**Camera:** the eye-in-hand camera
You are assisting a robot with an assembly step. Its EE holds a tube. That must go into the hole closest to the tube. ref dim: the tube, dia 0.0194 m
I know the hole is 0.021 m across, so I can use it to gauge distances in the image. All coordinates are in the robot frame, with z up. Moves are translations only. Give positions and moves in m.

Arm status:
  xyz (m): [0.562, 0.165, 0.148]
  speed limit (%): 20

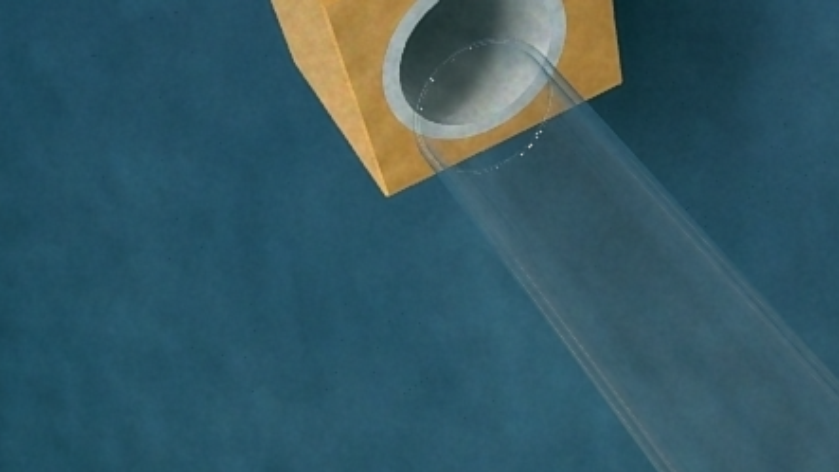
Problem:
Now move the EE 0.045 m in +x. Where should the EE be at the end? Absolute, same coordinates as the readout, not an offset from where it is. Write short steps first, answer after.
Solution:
Now at [0.562, 0.165, 0.148]
Move by [0.045, 0.000, 0.000]
x: 0.562 + 0.045 = 0.607
y: 0.165 + 0.000 = 0.165
z: 0.148 + 0.000 = 0.148
=> [0.607, 0.165, 0.148]
